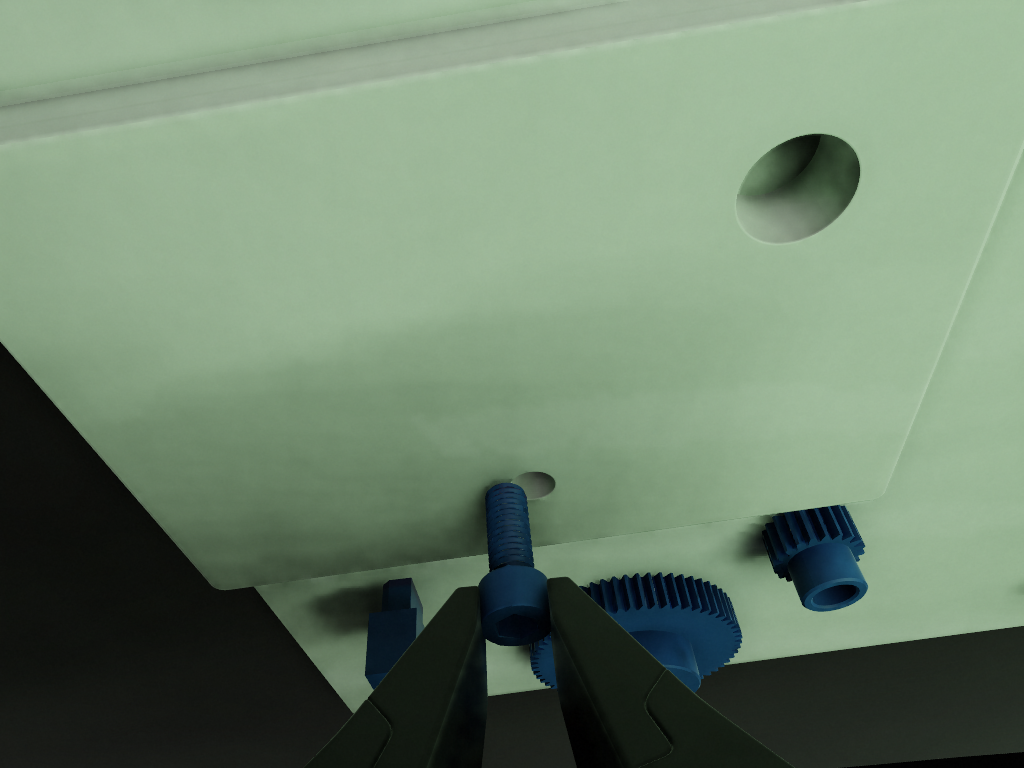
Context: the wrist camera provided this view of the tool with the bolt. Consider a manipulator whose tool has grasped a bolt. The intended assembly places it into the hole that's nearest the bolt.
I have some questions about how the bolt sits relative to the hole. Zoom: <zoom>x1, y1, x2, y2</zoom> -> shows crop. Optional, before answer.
<zoom>370, 440, 610, 680</zoom>
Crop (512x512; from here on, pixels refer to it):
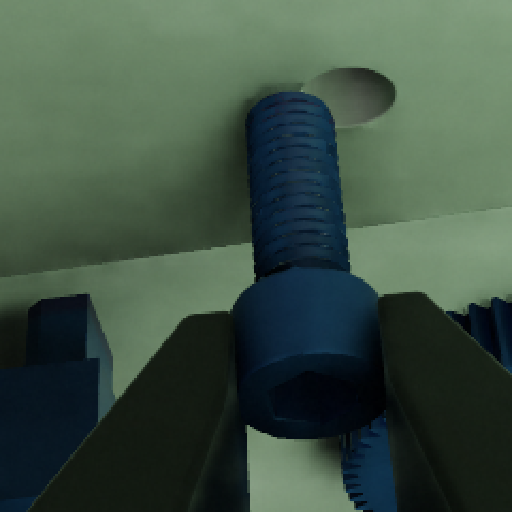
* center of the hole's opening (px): [346, 99]
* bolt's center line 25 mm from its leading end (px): [311, 359]
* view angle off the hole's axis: 53°
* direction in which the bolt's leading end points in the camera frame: [-0.08, -0.64, 0.76]
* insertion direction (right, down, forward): [-0.08, -0.70, 0.71]
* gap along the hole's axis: 2 mm
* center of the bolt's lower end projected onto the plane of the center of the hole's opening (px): [288, 102]
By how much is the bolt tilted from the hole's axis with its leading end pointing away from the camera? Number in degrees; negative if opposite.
5
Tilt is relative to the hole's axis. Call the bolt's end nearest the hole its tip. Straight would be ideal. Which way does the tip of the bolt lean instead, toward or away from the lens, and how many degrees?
Away from the lens, 5°
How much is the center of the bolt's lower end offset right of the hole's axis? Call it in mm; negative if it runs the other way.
-5
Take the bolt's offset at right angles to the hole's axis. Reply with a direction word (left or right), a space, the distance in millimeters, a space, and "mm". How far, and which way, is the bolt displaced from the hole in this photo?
left 5 mm
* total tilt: 5°
